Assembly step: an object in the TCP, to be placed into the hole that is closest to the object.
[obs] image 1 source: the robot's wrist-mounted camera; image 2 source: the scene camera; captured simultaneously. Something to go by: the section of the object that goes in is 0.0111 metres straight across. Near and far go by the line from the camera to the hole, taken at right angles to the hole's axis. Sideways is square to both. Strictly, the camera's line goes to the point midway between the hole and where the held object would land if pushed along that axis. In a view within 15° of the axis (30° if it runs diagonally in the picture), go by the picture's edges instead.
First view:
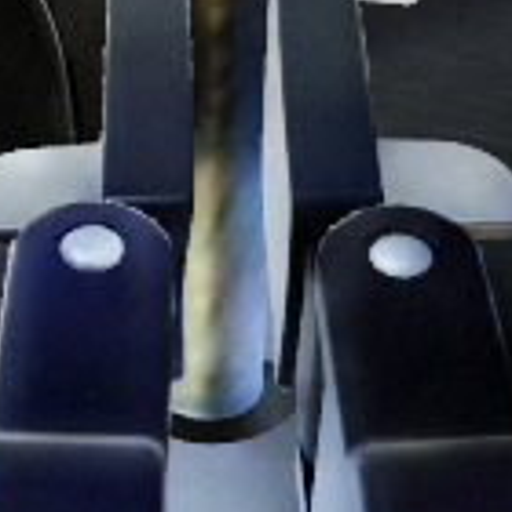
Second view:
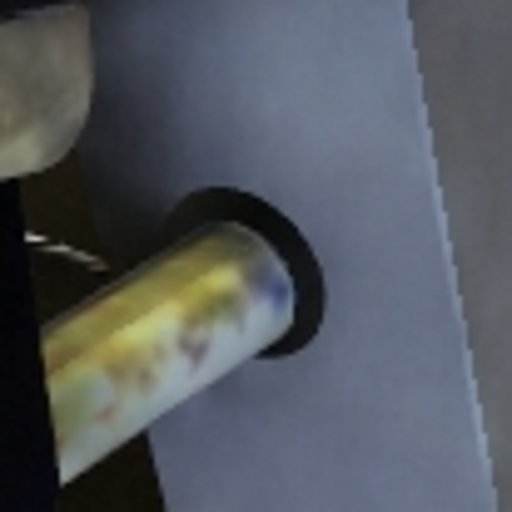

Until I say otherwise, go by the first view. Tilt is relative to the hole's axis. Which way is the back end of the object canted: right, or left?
It's canted right.

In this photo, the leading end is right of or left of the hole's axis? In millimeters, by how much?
left, 1.7 mm

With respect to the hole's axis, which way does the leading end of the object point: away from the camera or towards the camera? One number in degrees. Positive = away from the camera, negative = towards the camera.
1

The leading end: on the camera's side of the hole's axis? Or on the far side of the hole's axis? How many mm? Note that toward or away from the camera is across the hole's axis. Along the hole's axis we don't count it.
camera's side, 0.2 mm
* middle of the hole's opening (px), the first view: (224, 399)
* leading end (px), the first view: (207, 395)
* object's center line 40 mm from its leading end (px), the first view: (220, 56)
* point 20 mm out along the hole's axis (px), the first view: (196, 241)
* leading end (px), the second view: (250, 275)
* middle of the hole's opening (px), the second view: (242, 273)
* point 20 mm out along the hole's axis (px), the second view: (104, 389)
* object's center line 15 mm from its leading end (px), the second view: (124, 358)
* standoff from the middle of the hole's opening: 1.1 mm
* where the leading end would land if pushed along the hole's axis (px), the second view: (257, 270)
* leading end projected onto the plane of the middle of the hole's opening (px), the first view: (208, 403)
